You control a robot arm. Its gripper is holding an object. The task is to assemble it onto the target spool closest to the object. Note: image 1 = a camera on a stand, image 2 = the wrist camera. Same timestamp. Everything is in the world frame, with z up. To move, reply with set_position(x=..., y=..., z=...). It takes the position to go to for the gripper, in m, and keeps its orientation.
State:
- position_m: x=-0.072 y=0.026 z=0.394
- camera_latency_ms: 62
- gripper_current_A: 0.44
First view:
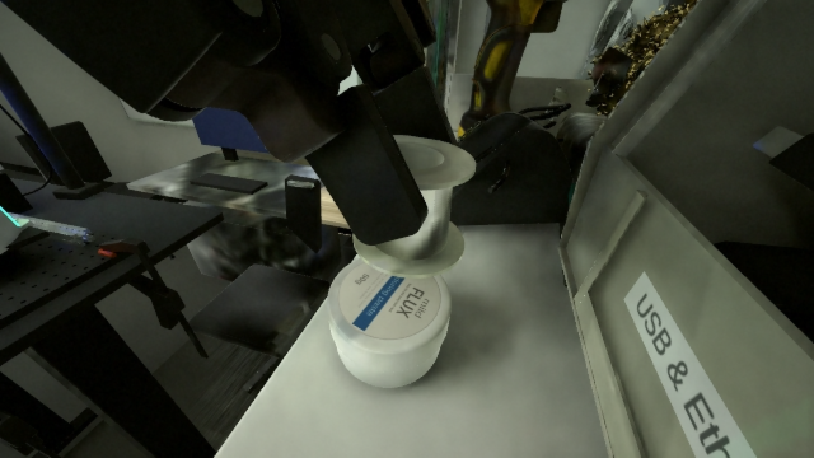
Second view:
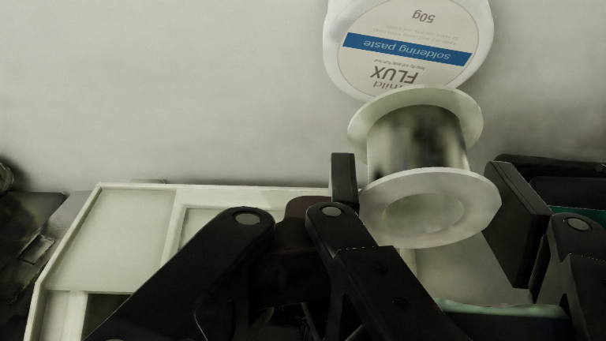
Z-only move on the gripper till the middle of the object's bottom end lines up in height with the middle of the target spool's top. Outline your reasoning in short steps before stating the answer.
Now at x=-0.072 y=0.026 z=0.394
Move by x=0.000 y=0.000 z=-0.030
x: -0.072 + 0.000 = -0.072
y: 0.026 + 0.000 = 0.026
z: 0.394 - 0.030 = 0.364
Final answer: set_position(x=-0.072, y=0.026, z=0.364)
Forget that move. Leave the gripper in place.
set_position(x=-0.072, y=0.026, z=0.394)
